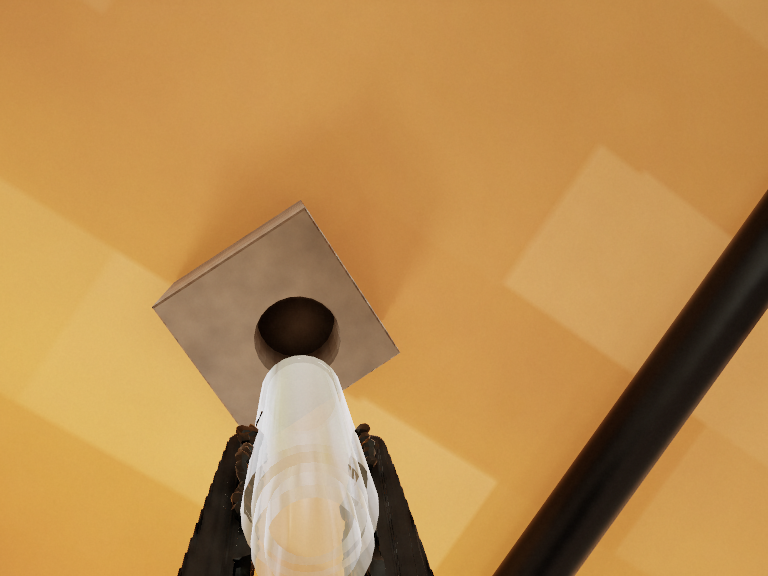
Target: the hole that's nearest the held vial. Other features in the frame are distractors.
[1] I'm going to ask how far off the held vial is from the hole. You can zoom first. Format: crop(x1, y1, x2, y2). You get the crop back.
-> crop(150, 196, 530, 576)
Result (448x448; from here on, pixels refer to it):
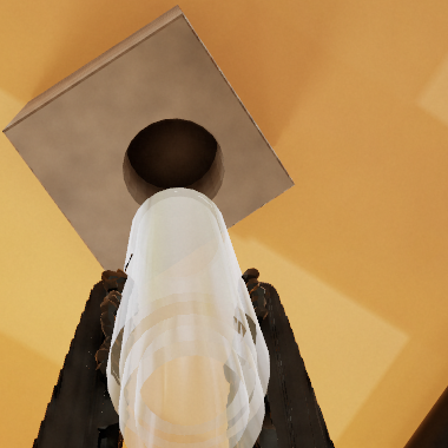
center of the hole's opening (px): (174, 168)
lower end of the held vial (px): (178, 233)
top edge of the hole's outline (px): (173, 118)
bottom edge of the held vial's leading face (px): (179, 279)
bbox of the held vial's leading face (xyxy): [130, 186, 225, 279]
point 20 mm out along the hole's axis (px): (176, 193)
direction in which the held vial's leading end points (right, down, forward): [-0.13, -0.07, 0.99]
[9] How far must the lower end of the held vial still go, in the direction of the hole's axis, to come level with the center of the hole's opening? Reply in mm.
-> Hard to tell when looking along the axis: about 18 to 38 mm. A look from the side would settle it.
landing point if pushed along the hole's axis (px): (175, 197)
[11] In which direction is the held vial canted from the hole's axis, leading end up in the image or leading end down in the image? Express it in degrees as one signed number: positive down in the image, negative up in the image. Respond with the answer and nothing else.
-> 5
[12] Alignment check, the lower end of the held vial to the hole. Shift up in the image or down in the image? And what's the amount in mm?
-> 6.3 mm up
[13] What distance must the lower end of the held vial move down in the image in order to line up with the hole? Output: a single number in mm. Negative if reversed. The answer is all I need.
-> -6.3
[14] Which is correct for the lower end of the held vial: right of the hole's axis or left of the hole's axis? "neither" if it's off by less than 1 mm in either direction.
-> neither
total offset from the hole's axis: 6.3 mm
